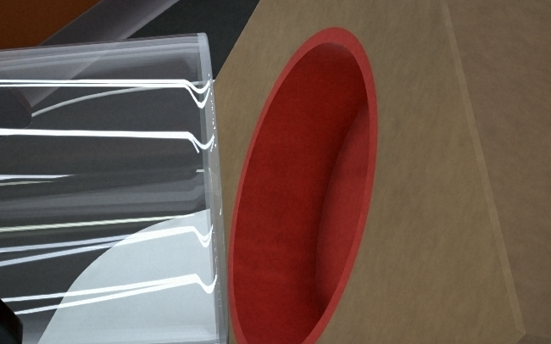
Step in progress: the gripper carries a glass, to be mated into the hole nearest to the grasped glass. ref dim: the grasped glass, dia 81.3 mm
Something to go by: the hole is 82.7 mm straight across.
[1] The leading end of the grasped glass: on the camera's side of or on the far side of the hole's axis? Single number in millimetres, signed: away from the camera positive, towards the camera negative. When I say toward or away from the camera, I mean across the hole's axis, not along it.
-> 8.4
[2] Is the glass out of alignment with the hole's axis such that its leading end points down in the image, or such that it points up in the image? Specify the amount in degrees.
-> 17 deg up
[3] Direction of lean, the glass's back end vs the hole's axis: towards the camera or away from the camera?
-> Away
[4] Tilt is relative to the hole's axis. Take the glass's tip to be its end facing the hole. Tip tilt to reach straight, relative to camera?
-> 17° away from the camera.
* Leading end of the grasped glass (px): (217, 190)
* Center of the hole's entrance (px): (294, 198)
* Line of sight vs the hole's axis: 68 deg
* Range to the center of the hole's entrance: 32.5 cm
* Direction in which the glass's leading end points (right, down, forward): [0.99, -0.07, 0.11]
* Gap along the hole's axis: 18.1 mm
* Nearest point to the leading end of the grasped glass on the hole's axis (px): (229, 183)
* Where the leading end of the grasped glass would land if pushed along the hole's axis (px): (281, 203)
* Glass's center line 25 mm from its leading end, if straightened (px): (124, 170)
